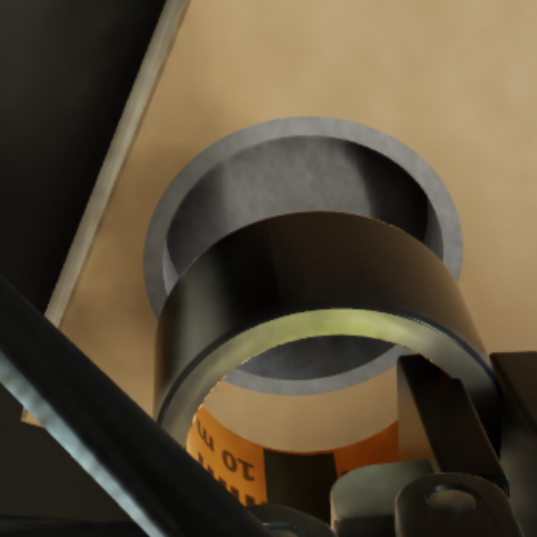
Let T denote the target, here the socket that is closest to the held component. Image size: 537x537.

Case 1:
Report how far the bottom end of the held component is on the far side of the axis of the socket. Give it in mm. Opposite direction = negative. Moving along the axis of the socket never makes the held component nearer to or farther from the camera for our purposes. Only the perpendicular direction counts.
-3.8
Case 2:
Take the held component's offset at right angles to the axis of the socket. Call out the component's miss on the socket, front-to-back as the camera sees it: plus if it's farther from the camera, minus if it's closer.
-3.8 mm
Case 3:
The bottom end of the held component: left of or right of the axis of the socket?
Left
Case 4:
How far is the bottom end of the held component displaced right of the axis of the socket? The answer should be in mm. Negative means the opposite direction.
-0.8
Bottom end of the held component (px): (311, 348)
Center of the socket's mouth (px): (303, 264)
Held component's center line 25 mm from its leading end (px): (327, 455)
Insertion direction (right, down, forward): [-0.01, -0.41, 0.91]
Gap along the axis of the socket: 32.2 mm
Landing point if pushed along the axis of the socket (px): (295, 246)
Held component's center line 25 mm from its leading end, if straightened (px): (328, 453)
